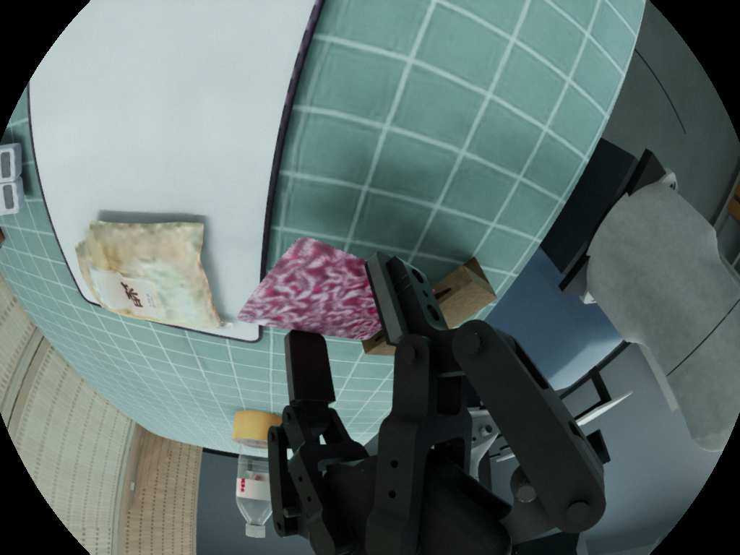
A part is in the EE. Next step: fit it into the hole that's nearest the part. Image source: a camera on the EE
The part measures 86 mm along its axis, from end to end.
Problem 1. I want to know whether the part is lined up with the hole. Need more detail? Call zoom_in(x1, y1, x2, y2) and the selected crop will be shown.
zoom_in(180, 200, 490, 510)
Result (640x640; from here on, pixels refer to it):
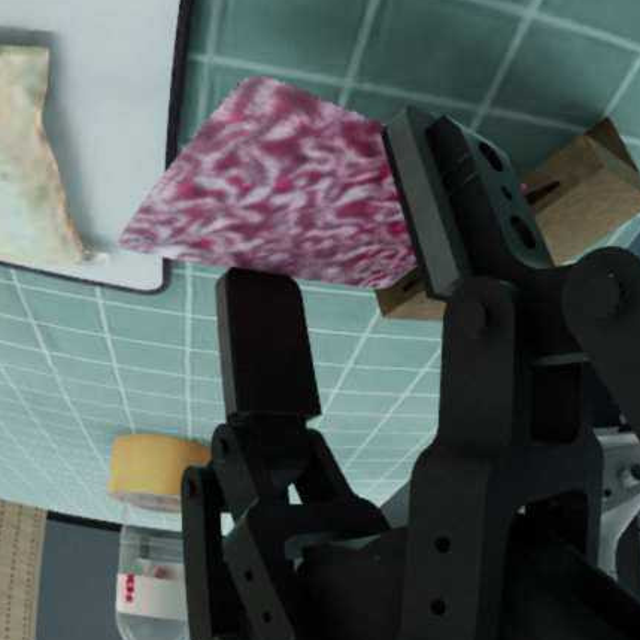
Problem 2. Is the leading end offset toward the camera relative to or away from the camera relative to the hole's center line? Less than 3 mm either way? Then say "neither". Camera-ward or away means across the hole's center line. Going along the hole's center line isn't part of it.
neither
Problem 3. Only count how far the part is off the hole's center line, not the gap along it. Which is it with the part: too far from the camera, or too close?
Too far from the camera, 1.9 mm.
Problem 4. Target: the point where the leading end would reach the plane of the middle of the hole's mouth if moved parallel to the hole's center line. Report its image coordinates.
(465, 244)
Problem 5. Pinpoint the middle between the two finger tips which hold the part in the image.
(333, 226)
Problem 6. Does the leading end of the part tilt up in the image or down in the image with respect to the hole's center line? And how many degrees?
0°
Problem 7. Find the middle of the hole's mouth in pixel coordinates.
(473, 235)
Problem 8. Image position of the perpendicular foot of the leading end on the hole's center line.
(460, 232)
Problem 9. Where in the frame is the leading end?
(452, 241)
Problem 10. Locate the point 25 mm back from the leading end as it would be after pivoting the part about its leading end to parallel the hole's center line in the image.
(392, 227)
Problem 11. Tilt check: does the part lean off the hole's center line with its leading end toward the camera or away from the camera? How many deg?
away, 1°
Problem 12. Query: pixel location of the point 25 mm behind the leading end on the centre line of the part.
(392, 228)
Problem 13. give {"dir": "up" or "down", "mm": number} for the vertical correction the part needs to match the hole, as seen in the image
{"dir": "up", "mm": 3.0}
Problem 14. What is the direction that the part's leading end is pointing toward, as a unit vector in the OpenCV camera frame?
[0.67, 0.24, 0.70]
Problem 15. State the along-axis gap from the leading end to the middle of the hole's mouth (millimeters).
6.2 mm
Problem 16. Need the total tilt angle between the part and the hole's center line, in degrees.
1°
